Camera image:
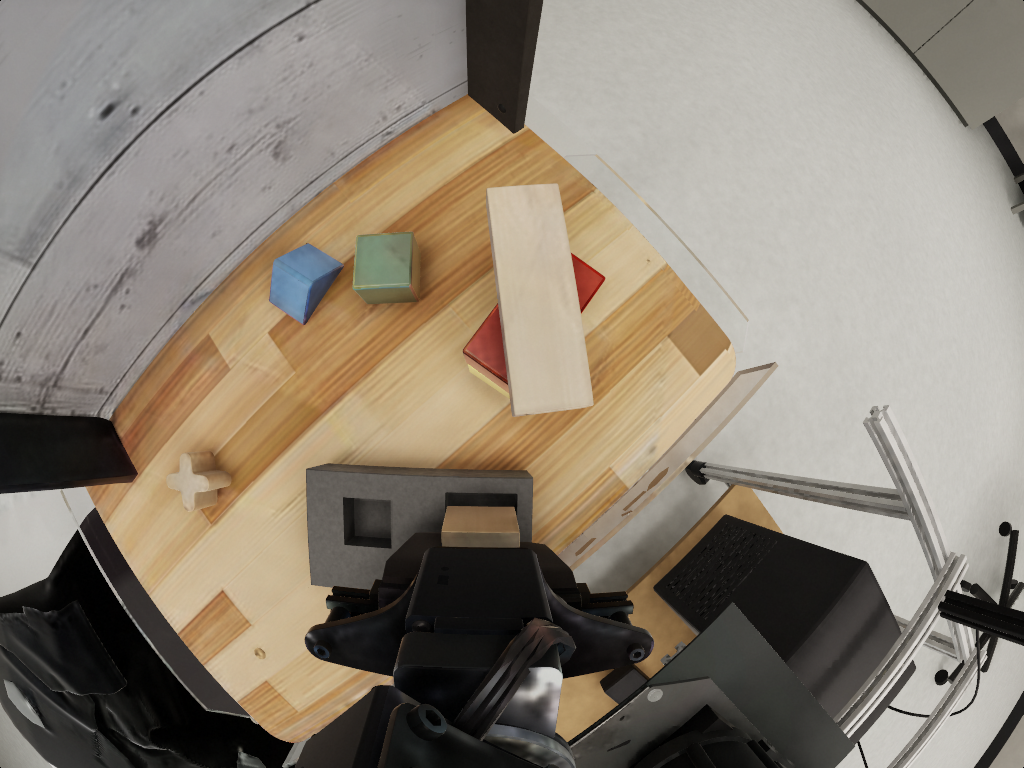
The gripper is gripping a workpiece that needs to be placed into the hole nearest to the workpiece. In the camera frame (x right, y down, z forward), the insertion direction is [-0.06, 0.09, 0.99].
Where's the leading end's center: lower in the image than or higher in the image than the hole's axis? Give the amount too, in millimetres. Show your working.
Leading end at (480, 536), hole at (481, 528)
Gap along the axis ≈ 3.4 mm
Pushed straight in, it lands at (480, 534)
Its miss has a component of 6.6 px down in the image
Scale that way ≈ 2.11 px/mm
Offset = 6.6 / 2.11 = 3.1 mm
Answer: Lower, 3.1 mm
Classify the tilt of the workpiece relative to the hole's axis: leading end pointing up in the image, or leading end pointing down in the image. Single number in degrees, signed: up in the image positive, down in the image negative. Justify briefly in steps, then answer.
Leading end at (480, 536)
10 mm back along its center line: (480, 545)
If it were straight, that would be at (480, 542)
The difference has a component of 3.3 px down in the image
At about 2.23 px/mm, that's 3.3 / 2.23 = 1.5 mm
Its tail end leans asin(1.5 / 10) = 9° that way, so its leading end points up in the image
Answer: 9
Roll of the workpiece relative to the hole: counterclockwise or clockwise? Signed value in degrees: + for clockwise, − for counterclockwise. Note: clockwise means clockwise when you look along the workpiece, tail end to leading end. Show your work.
Across its leading end, its midline runs from (447, 536) to (513, 536)
Matched to the hole, that would run from (447, 536) to (513, 537)
So it's rolled about 0°
Answer: 0
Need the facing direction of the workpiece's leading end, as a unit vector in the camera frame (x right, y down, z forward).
[-0.07, -0.06, 1.00]
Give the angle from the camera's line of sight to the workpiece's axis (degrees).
23°
